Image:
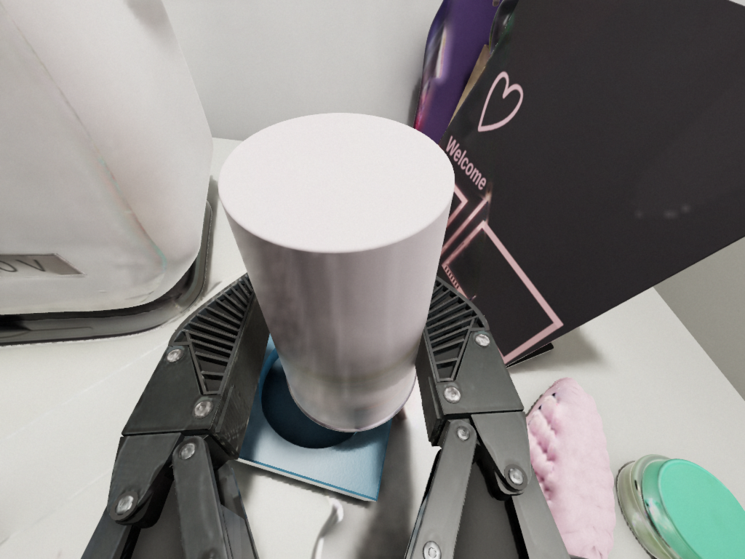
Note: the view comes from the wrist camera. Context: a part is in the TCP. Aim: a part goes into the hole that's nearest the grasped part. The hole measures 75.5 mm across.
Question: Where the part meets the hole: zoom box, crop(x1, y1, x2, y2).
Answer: crop(140, 109, 590, 559)
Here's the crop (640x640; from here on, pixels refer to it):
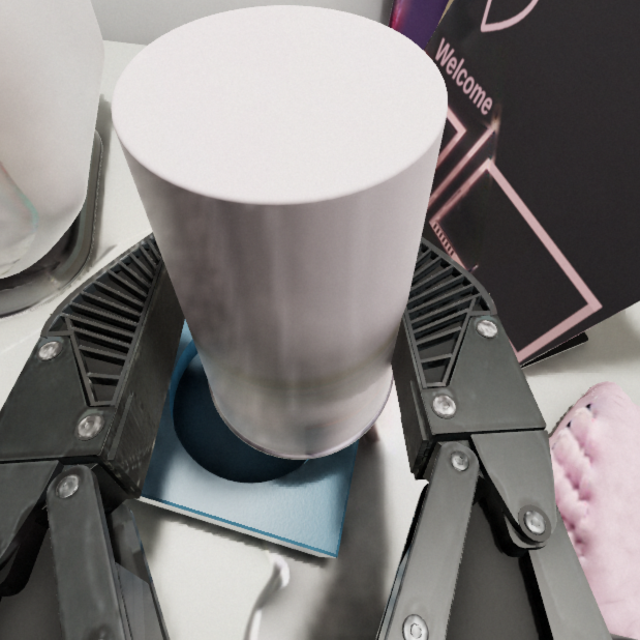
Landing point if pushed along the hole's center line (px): x=287, y=384
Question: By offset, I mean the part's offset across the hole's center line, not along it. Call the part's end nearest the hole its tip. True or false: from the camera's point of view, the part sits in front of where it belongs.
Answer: False
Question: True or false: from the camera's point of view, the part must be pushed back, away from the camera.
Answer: False
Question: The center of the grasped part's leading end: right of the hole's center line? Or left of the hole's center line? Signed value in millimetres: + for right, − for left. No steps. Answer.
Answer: 12.8
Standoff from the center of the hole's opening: 36.3 mm
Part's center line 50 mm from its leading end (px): x=296, y=292
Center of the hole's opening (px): x=256, y=387
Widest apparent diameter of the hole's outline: 173 px
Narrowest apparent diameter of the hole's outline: 165 px
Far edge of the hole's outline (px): x=286, y=316
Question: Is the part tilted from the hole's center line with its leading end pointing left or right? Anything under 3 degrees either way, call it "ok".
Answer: Right
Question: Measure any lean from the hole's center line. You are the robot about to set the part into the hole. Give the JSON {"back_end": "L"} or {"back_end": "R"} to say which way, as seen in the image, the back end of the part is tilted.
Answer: {"back_end": "L"}
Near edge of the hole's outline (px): x=217, y=477
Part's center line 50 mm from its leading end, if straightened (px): x=331, y=296
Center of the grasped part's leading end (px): x=301, y=356
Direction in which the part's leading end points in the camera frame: [-0.02, 0.60, 0.80]
